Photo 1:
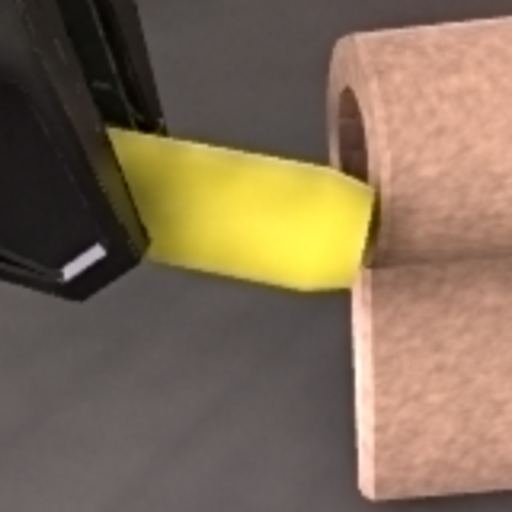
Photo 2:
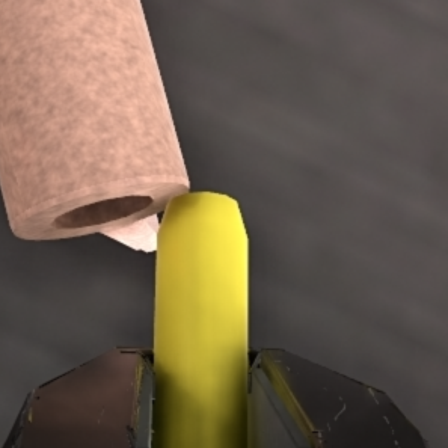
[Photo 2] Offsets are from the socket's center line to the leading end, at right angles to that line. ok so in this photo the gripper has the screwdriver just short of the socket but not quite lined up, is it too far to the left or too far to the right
too far to the right

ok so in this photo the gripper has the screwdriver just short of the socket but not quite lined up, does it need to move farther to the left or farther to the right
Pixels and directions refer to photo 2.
farther to the left

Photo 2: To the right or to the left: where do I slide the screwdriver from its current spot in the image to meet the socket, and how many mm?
To the left, 9.1 mm

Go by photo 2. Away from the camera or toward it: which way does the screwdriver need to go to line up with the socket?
toward

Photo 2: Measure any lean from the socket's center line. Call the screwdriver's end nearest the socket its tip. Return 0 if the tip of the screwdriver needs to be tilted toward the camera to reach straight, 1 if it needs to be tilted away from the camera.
0

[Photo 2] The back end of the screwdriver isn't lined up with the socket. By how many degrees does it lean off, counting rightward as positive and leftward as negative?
-15°

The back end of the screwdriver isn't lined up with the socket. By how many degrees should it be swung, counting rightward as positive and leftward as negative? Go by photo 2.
+15°

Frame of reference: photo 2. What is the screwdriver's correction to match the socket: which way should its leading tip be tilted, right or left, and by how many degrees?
Left, 15 degrees
